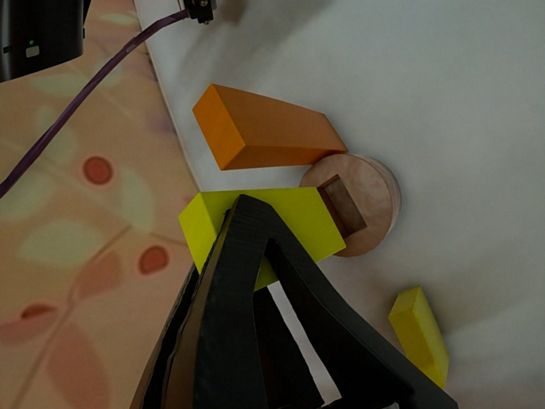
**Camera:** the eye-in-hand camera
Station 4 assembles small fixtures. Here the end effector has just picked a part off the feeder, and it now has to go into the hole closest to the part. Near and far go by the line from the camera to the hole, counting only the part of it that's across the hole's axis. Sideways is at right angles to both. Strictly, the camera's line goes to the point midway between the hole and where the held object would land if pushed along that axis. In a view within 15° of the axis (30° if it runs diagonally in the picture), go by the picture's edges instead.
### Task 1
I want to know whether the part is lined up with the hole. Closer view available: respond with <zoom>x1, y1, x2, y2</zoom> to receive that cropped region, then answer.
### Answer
<zoom>180, 100, 440, 360</zoom>
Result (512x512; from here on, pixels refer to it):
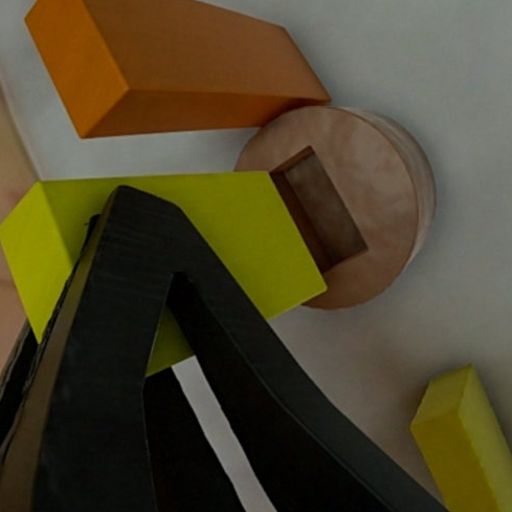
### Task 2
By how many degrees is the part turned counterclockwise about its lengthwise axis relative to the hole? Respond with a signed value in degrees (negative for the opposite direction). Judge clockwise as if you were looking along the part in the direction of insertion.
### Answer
+1
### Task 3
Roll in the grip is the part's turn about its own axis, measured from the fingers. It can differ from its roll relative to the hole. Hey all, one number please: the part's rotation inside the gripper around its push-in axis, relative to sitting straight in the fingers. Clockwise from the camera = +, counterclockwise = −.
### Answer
6°
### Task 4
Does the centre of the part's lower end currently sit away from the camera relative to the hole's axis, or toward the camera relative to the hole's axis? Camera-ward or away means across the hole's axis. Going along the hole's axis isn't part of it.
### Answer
Away
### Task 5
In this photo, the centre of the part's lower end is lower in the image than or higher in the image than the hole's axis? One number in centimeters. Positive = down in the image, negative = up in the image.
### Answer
+0.3
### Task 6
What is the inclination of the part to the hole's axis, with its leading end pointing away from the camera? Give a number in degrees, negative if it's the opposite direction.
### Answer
-1
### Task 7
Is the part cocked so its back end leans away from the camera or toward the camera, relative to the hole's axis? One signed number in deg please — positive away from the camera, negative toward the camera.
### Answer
+1
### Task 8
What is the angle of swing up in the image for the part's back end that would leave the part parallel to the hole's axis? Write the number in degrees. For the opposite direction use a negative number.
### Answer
-5
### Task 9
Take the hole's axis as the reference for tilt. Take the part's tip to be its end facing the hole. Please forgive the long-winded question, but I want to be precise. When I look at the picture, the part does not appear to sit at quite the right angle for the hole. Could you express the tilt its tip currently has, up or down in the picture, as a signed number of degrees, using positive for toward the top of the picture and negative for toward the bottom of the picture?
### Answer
-5°
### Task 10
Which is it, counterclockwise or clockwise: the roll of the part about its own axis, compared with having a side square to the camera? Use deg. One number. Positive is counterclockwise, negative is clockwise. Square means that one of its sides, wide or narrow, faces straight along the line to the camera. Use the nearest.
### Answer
+14
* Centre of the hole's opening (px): (316, 211)
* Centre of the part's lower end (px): (273, 243)
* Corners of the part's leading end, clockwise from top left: (222, 202), (267, 169), (329, 288), (278, 314)
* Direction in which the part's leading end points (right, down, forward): [0.64, -0.07, 0.76]
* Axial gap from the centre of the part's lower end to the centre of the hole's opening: 2.1 cm
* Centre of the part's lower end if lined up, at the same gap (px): (280, 227)
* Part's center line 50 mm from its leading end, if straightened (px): (114, 316)
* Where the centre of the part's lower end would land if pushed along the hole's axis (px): (309, 225)
